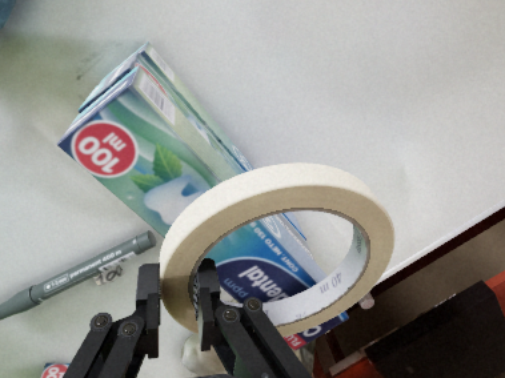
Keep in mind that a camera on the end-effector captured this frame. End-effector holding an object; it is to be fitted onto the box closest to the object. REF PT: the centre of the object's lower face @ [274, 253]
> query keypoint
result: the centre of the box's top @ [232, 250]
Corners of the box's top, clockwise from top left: [53, 145], [130, 82], [350, 318], [295, 352]
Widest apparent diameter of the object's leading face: 228 px
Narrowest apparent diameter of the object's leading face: 146 px
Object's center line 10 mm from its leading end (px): [280, 271]
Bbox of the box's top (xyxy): [53, 82, 350, 352]
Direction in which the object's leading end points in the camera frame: [-0.18, -0.55, 0.81]
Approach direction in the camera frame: [-0.14, -0.43, 0.89]
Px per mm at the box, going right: 2.0
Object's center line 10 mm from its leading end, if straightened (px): [279, 268]
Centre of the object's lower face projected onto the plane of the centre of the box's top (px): [269, 238]

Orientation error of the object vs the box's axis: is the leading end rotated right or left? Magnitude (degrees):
Left, 0.5°

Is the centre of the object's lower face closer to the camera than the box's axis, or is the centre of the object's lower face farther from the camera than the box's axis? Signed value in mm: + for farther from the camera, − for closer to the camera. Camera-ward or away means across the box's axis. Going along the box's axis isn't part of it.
-0.8

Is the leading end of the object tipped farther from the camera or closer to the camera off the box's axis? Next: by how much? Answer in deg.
Closer, 8.6°
